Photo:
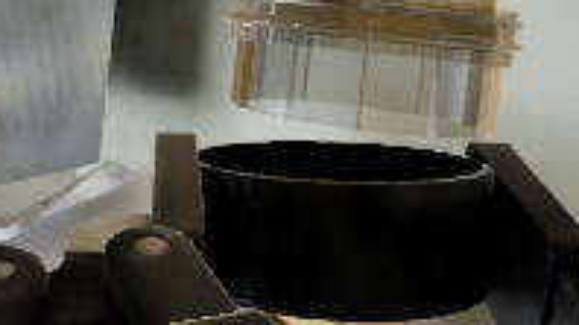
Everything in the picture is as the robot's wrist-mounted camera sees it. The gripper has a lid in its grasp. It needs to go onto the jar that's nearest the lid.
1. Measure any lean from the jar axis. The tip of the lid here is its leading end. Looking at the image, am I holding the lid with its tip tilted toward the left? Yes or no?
Yes

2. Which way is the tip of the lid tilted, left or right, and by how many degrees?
Left, 5.4 degrees

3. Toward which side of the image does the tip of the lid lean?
Left

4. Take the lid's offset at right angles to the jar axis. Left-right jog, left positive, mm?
-3.2 mm
